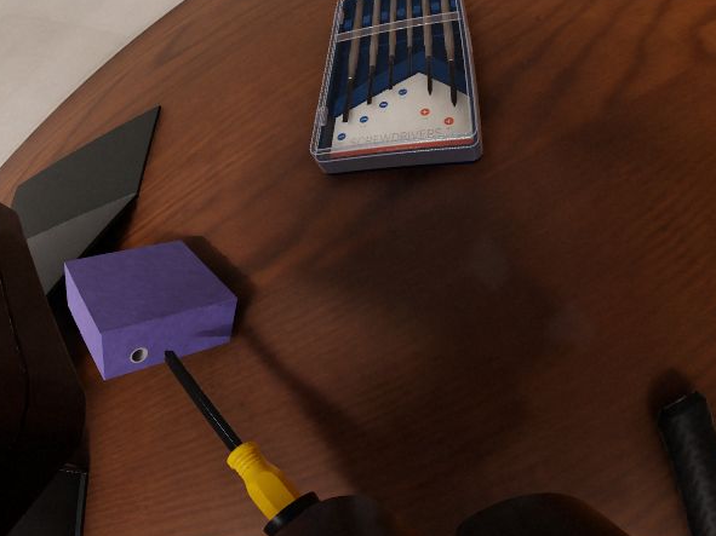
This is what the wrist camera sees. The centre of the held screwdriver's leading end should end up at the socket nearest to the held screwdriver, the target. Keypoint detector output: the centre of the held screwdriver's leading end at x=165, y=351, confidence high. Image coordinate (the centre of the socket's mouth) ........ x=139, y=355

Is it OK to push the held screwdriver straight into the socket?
Not yet. Tilt the held screwdriver's tail end 2° toward the viewer, pivoting on its leading end. Shift the held screwdriver 0.9 cm to the left and 0.4 cm away from the viewer. Then slide it straight in.
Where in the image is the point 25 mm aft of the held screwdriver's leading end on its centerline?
x=201, y=401
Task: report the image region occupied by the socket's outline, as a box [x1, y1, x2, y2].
[131, 349, 146, 361]
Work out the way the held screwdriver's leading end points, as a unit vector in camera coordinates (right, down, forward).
[-0.59, -0.57, 0.58]
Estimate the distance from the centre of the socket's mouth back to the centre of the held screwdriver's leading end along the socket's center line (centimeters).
0.9 cm
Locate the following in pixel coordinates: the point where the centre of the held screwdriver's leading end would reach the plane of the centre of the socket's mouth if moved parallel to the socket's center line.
x=155, y=336
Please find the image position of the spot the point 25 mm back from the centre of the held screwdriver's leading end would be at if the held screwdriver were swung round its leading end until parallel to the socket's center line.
x=200, y=400
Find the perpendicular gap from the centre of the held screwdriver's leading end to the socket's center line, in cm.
1.0 cm
